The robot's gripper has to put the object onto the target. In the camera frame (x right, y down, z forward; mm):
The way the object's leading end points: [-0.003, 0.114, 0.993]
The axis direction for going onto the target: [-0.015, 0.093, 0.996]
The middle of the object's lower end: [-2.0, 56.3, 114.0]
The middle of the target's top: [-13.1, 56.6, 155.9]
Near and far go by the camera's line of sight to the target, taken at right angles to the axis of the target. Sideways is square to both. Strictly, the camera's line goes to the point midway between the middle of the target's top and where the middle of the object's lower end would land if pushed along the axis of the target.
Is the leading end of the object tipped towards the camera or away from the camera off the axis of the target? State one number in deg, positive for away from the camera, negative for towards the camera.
1
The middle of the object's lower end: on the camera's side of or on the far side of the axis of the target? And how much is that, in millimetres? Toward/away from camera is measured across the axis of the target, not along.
Far side, 2.3 mm
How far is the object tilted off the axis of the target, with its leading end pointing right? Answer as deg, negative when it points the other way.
1
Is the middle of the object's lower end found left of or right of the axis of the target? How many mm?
Right, 10.8 mm
